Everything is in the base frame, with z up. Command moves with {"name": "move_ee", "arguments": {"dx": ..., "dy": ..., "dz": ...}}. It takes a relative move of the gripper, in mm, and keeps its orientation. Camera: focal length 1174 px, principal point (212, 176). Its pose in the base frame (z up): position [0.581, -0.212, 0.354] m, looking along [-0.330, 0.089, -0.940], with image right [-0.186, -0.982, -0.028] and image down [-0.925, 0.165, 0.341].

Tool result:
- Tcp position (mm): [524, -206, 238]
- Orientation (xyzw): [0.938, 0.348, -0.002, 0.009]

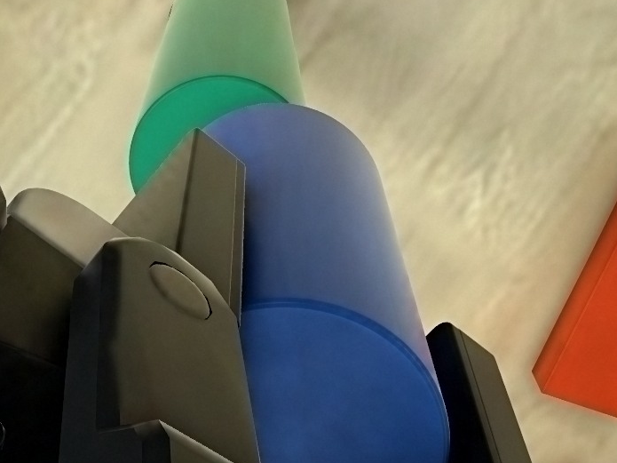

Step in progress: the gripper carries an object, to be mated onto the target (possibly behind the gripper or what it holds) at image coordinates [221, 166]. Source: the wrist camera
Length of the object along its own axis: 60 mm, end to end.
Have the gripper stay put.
{"name": "move_ee", "arguments": {"dx": 0, "dy": 0, "dz": 0}}
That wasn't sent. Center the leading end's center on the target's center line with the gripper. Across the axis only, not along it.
{"name": "move_ee", "arguments": {"dx": -2, "dy": 8, "dz": 0}}
